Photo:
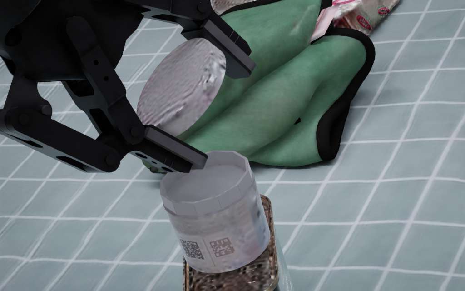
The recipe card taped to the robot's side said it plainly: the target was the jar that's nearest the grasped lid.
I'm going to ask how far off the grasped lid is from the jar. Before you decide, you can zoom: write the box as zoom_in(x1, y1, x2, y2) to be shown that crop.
zoom_in(110, 20, 330, 240)
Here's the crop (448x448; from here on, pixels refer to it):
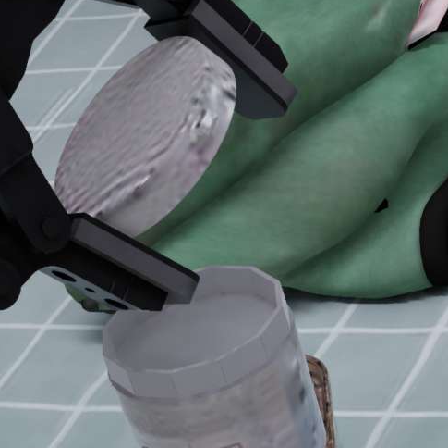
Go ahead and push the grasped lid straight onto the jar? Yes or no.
No. Swing the grasped lid's top 31° right and 4° away from the camera, pivoting on its lower end. Shift the grasped lid 5.8 mm left and 4.5 mm towards the camera. Then guide it straight on.
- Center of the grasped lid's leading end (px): (159, 150)
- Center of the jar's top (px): (191, 317)
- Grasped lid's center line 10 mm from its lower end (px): (129, 128)
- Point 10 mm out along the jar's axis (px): (180, 285)
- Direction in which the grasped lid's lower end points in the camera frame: [0.70, 0.52, 0.48]
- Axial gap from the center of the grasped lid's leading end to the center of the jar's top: 45.4 mm
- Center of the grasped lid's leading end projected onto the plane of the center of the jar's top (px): (210, 302)
